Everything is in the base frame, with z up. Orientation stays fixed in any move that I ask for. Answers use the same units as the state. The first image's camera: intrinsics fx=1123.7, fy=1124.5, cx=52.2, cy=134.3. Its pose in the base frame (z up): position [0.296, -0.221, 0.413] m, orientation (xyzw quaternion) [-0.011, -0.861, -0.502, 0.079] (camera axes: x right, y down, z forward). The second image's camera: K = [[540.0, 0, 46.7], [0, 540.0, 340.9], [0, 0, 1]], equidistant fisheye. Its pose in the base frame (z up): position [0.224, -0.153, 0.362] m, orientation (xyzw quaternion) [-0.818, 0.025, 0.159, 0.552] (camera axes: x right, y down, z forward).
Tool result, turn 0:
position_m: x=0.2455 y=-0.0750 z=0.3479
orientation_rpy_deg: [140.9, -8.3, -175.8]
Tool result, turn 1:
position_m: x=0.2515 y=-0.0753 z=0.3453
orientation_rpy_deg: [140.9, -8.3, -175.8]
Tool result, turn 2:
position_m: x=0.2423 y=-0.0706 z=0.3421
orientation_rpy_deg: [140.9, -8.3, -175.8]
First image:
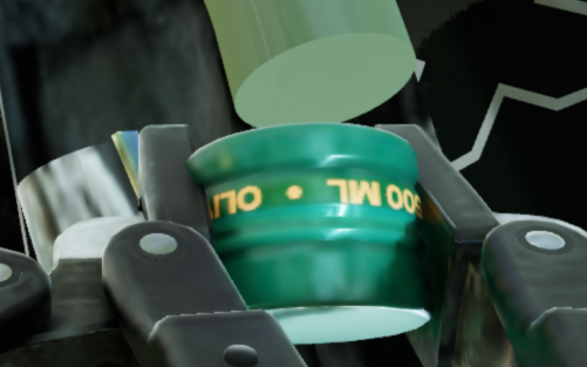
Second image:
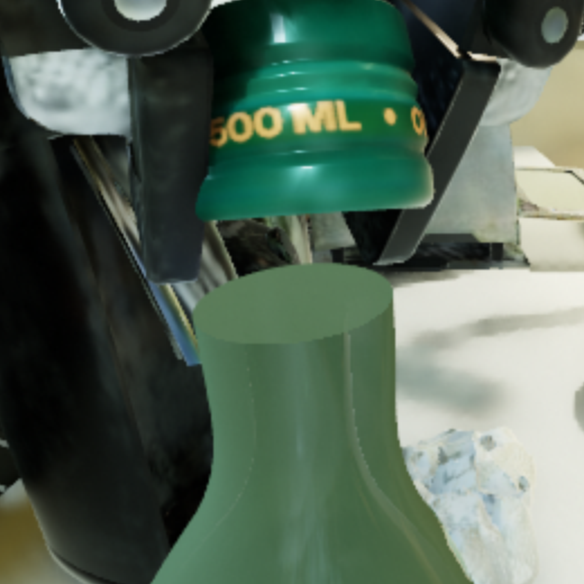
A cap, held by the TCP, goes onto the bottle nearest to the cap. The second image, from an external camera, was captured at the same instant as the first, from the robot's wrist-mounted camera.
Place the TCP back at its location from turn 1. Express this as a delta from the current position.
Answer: x=0.0092 y=-0.0047 z=0.0032
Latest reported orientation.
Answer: [140.9, -8.3, -175.8]
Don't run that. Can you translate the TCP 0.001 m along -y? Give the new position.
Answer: x=0.2423 y=-0.0716 z=0.3421
